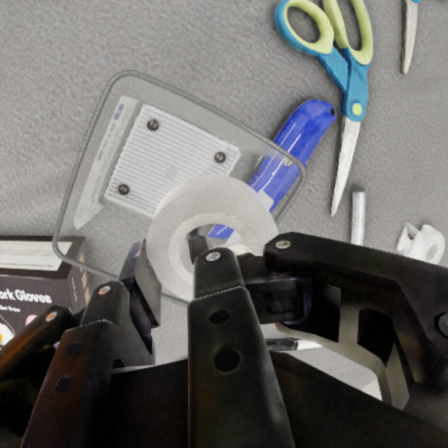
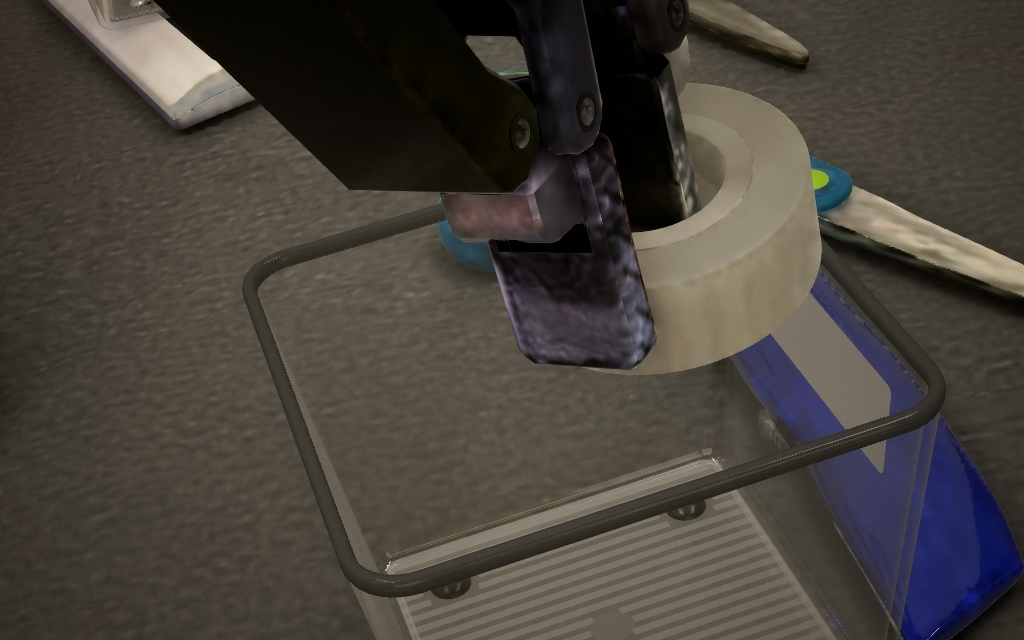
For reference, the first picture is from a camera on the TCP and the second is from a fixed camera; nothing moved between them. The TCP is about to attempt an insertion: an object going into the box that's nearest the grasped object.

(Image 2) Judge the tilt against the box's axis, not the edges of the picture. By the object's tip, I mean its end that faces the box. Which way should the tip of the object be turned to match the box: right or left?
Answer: Left
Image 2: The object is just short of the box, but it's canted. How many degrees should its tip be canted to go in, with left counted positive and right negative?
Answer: +4°
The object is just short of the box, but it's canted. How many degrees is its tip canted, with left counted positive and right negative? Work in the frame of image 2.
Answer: -4°
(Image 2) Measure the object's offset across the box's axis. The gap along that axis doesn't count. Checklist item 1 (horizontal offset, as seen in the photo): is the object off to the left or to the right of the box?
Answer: Right
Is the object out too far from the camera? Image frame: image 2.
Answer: Yes
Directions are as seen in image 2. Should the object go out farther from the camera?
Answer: No
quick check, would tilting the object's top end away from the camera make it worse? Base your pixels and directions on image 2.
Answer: no
